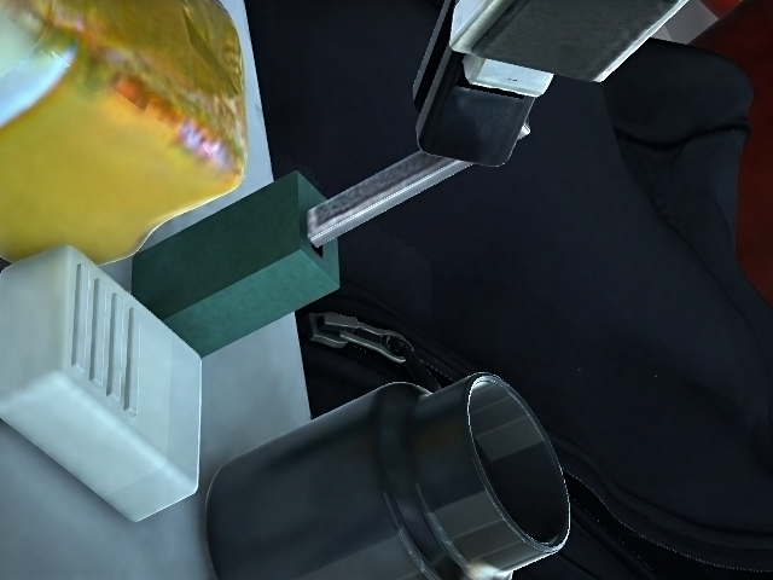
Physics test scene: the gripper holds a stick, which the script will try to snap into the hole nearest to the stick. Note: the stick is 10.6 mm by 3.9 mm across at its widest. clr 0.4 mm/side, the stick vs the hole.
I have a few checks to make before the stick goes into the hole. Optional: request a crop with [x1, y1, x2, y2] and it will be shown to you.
[250, 90, 480, 320]
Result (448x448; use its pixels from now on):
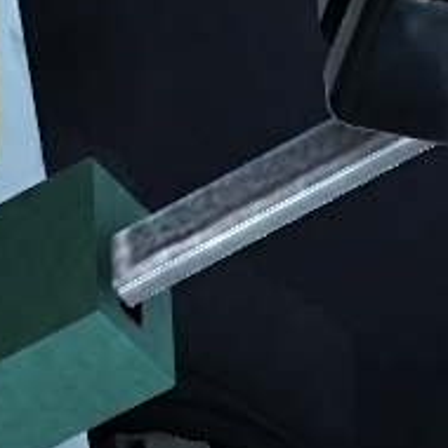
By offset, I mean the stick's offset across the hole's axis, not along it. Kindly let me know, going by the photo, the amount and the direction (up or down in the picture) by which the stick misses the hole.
Up, 1.8 mm
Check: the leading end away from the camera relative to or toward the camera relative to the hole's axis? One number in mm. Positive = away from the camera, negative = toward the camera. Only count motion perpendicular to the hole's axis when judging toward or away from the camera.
-4.5
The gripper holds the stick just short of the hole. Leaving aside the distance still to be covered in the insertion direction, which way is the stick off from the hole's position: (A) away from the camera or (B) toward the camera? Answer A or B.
B
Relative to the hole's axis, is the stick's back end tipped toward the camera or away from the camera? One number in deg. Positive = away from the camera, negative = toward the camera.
3.2
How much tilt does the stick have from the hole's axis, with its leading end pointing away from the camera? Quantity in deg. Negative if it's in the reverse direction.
-3.2
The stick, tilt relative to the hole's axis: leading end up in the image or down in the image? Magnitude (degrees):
Down, 0.8°
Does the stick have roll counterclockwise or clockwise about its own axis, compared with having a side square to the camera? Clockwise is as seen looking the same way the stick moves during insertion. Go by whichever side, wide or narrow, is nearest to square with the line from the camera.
Counterclockwise
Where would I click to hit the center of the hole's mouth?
(129, 283)
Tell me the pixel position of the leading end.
(117, 273)
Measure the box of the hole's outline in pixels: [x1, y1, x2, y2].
[116, 238, 142, 329]
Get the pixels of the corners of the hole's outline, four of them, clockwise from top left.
(116, 238), (139, 260), (142, 329), (119, 307)
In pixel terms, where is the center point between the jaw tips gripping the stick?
(403, 78)
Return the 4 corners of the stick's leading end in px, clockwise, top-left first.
(107, 234), (125, 255), (128, 312), (109, 291)
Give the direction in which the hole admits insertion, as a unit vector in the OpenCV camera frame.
[-0.83, 0.41, 0.38]
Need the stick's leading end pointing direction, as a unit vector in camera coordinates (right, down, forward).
[-0.84, 0.44, 0.33]
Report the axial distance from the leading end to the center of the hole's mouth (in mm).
1.2 mm
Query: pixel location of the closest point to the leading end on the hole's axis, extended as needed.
(137, 279)
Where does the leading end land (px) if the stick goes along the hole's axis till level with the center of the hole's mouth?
(109, 277)
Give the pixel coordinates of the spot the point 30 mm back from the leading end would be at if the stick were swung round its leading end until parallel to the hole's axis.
(327, 165)
